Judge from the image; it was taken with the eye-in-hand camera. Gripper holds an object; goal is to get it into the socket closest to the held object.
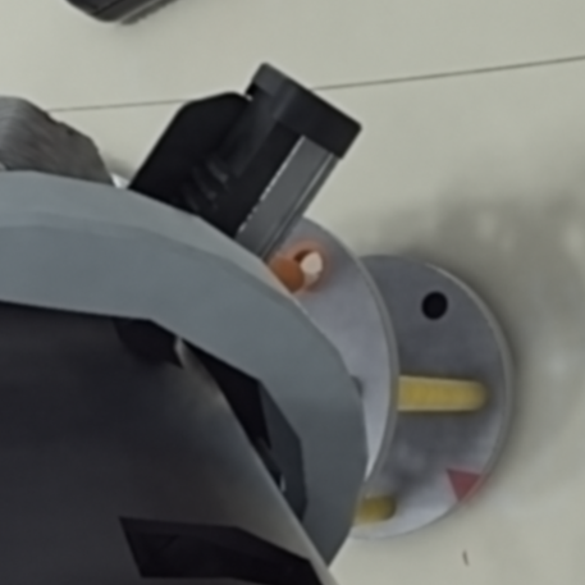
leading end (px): (294, 279)
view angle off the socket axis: 35°
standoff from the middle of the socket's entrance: 6.2 mm
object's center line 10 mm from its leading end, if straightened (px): (276, 274)
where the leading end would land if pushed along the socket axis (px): (304, 282)
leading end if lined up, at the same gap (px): (294, 264)
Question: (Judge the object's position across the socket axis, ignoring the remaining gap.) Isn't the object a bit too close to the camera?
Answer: Yes
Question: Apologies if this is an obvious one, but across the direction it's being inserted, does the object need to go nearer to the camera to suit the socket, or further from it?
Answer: further
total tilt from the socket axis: 1°
